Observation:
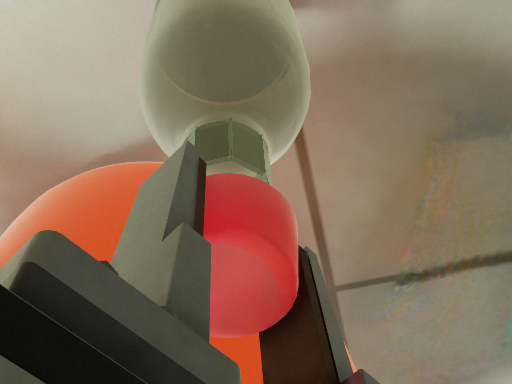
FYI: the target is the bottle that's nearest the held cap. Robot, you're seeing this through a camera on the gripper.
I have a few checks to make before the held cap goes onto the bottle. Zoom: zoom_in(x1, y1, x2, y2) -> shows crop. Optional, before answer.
zoom_in(60, 80, 320, 340)
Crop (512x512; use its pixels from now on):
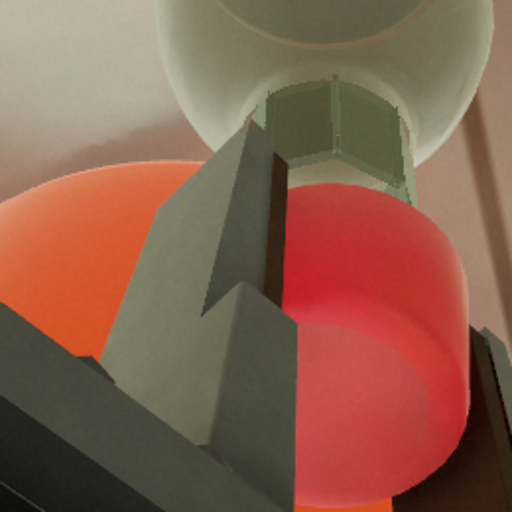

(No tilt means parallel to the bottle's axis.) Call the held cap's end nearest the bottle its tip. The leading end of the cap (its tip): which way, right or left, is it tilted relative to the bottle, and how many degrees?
Right, 5.5°

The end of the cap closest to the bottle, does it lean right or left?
It leans right.

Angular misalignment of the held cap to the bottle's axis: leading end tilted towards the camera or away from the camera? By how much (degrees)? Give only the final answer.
2.8° away

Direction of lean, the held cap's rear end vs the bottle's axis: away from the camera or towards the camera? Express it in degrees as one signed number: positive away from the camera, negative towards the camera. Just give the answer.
-2.8

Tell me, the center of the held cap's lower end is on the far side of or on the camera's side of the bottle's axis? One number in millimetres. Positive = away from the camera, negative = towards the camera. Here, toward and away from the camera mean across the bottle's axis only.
-2

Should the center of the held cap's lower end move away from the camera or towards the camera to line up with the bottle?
Away

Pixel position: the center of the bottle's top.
(324, 232)

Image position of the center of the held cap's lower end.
(338, 286)

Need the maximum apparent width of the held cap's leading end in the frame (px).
250

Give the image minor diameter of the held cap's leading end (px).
203

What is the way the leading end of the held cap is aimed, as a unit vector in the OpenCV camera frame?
[0.05, -0.53, 0.85]

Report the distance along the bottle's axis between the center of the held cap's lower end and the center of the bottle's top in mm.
15 mm

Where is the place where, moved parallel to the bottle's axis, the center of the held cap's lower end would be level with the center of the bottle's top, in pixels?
(337, 218)
